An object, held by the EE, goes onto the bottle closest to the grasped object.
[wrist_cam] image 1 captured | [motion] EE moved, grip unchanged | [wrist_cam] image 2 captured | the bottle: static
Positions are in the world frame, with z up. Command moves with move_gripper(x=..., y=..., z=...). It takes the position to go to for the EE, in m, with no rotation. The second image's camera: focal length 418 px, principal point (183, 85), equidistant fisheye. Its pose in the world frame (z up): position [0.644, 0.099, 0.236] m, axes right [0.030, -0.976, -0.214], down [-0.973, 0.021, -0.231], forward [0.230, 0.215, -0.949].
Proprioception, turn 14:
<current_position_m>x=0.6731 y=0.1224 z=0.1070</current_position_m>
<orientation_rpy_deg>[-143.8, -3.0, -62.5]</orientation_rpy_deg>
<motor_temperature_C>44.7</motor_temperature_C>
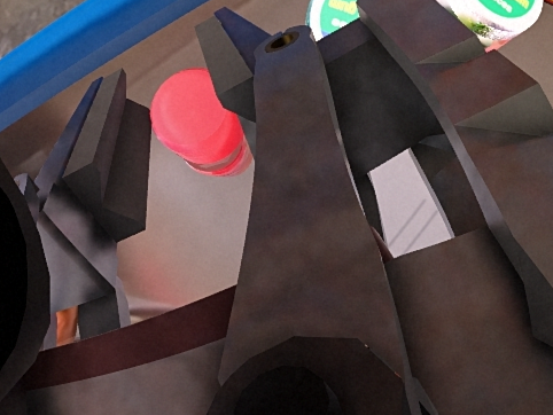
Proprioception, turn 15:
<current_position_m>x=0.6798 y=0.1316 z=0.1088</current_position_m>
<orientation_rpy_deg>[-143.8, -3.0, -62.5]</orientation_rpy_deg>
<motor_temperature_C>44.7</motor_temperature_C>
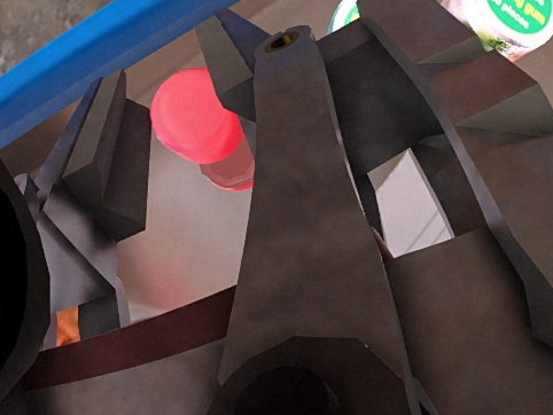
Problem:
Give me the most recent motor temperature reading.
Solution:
44.7 C
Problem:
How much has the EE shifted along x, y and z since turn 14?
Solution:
x=0.0067 y=0.0092 z=0.0018
